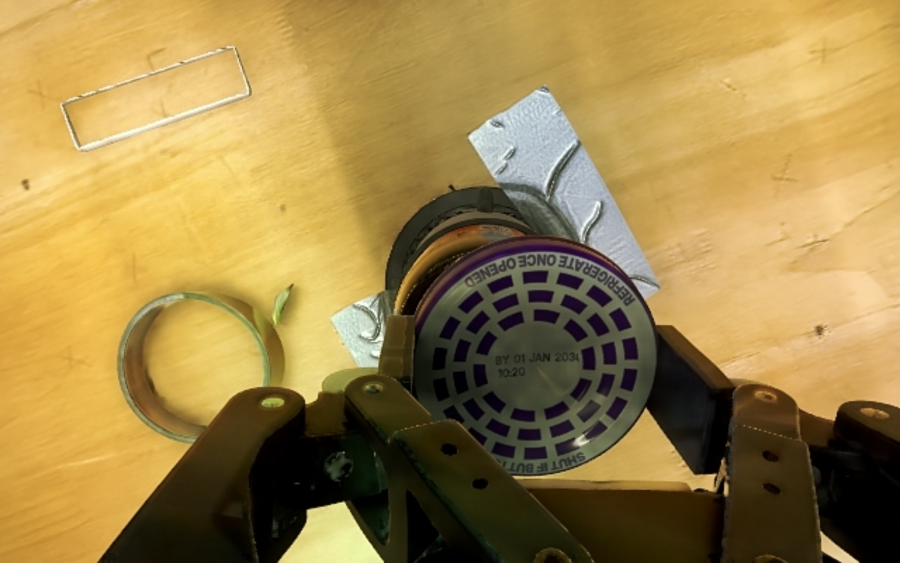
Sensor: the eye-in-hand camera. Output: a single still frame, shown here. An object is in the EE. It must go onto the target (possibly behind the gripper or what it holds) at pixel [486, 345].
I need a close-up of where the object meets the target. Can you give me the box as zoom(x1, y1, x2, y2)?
zoom(240, 83, 720, 563)
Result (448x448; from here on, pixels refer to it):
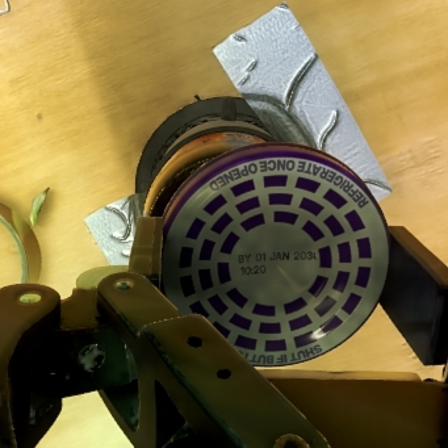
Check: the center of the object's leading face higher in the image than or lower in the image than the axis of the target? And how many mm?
6.7 mm higher
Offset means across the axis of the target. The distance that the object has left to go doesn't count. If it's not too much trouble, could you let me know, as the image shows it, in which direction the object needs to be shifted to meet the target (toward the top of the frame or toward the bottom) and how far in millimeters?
Toward the bottom of the frame, 6.7 mm
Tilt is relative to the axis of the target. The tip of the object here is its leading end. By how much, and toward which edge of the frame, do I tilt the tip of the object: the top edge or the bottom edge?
9.6° toward the bottom edge
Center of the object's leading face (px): (270, 253)
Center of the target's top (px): (229, 245)
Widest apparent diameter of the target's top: 169 px
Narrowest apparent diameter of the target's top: 161 px
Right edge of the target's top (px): (314, 246)
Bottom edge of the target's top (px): (228, 326)
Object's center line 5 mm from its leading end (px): (273, 260)
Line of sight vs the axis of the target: 13.8 degrees
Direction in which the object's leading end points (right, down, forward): [-0.04, -0.30, 0.95]
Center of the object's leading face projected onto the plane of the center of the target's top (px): (261, 227)
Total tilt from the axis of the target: 10.7 degrees
